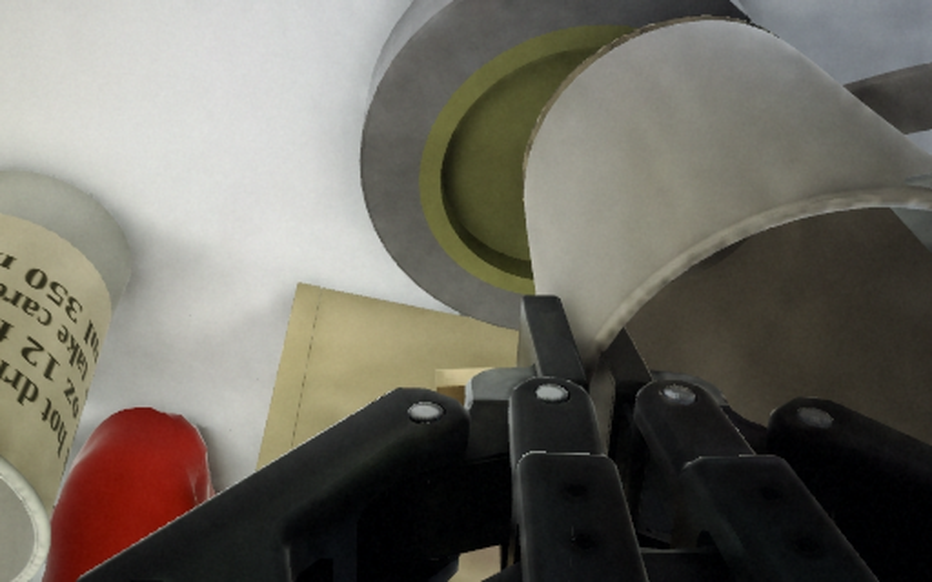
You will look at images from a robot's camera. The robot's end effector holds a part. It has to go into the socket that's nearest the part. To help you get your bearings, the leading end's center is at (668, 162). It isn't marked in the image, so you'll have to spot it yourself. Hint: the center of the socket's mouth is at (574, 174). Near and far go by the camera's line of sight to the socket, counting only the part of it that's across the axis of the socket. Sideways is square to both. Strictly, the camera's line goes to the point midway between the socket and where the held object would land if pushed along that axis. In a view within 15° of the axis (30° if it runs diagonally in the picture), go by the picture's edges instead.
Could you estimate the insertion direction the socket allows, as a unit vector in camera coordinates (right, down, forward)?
[-0.03, -0.63, 0.78]
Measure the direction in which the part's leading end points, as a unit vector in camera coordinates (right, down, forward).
[-0.05, -0.55, 0.83]
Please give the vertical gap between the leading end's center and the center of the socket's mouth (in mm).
27.1
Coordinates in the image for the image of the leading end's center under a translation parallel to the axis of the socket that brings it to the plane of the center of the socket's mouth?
(649, 115)
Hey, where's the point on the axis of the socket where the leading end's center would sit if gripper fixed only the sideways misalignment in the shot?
(586, 223)
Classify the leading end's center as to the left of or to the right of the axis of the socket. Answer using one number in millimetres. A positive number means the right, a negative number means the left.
+26.7
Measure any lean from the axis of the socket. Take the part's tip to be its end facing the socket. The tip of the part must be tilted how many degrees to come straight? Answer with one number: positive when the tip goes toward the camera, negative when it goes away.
+4°
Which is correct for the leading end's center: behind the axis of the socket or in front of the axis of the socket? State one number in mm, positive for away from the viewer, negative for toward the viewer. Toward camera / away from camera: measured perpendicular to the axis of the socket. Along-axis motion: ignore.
-11.5
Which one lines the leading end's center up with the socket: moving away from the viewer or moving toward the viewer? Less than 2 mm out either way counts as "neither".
Away
